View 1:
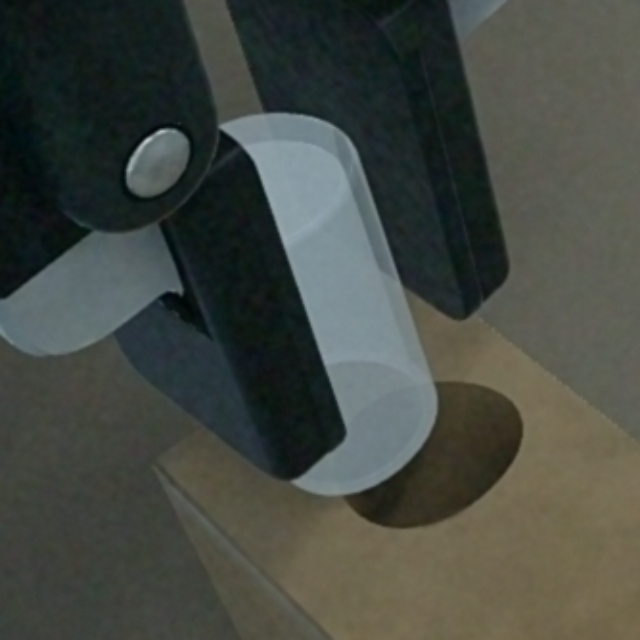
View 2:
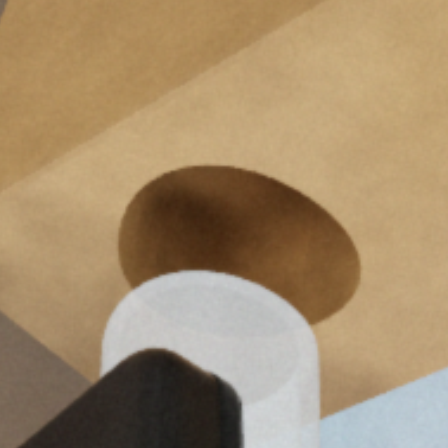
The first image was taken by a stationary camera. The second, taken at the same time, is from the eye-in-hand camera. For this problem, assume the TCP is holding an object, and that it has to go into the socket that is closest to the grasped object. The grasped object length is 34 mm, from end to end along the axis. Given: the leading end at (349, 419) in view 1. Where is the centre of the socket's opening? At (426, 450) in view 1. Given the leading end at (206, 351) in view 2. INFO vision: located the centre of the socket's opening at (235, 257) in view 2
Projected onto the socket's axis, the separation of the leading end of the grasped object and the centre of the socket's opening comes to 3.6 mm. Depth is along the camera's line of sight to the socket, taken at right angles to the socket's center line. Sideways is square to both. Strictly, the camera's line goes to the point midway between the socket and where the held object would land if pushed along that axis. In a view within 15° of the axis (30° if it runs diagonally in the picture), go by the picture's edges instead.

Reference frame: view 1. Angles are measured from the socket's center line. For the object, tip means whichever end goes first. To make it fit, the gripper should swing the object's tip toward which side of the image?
Right
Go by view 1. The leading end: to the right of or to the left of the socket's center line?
left
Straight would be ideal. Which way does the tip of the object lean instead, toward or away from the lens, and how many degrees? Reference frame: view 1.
Away from the lens, 10°
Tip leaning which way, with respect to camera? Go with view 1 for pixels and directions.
Away from the camera.
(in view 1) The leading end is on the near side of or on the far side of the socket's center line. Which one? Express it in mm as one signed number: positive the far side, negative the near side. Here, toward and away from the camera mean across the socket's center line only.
+3.8
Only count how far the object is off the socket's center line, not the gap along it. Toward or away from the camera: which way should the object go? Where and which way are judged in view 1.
Toward the camera
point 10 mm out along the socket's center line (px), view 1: (398, 375)
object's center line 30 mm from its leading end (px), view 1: (275, 211)
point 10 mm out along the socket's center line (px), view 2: (213, 364)
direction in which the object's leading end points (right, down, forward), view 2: [-0.03, -0.69, 0.72]
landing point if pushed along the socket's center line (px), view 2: (214, 314)
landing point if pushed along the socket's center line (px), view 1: (359, 445)
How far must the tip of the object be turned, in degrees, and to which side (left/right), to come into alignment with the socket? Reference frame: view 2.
8 degrees, right
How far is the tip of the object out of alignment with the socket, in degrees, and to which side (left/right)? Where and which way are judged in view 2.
8 degrees, left
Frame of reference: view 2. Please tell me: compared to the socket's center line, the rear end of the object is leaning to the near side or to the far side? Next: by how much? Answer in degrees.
near side, 6°
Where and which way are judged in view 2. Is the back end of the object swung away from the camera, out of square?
No
